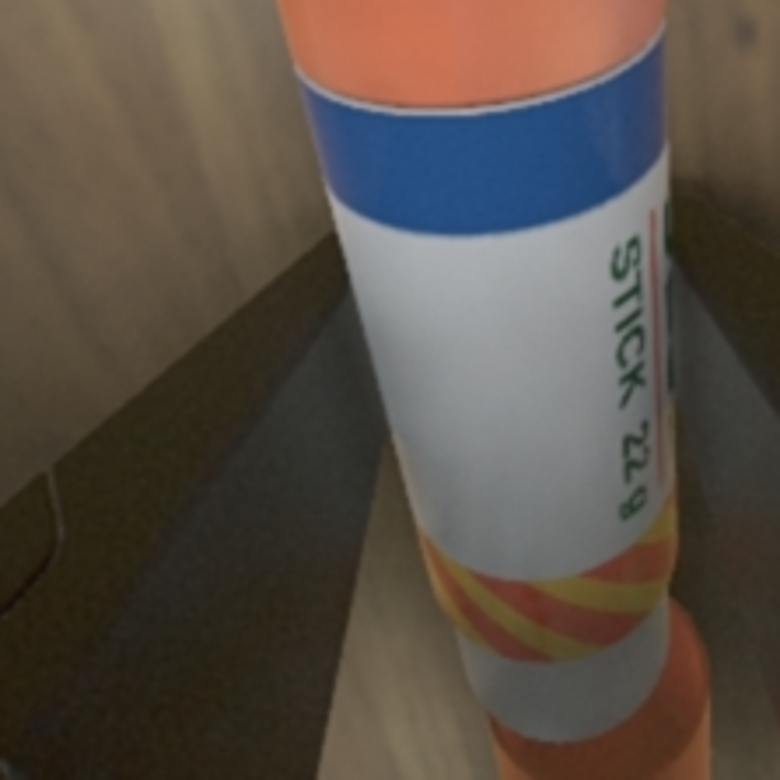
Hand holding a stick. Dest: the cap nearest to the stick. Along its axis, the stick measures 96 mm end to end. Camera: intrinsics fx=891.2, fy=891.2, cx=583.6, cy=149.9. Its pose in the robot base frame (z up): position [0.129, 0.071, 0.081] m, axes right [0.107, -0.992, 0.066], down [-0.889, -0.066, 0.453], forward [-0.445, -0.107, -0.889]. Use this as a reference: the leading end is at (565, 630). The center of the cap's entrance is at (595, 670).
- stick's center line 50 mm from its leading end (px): (521, 315)
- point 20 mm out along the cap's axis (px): (583, 557)
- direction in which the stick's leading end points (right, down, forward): [0.07, 0.85, 0.53]
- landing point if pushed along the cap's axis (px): (569, 661)
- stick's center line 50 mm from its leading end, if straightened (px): (521, 286)
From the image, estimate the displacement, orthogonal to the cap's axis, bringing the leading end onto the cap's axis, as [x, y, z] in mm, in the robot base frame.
[0.6, -3.0, 1.4]
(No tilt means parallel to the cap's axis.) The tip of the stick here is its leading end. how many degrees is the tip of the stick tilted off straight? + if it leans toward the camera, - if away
-5°
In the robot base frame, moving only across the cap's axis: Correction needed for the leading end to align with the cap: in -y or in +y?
-y
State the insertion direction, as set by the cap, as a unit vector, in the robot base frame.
[-0.98, -0.18, 0.00]
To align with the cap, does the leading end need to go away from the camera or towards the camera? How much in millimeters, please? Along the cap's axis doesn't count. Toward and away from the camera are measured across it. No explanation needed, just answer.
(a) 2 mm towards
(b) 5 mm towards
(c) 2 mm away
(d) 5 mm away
a
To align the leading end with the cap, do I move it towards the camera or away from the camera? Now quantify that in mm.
towards, 2 mm
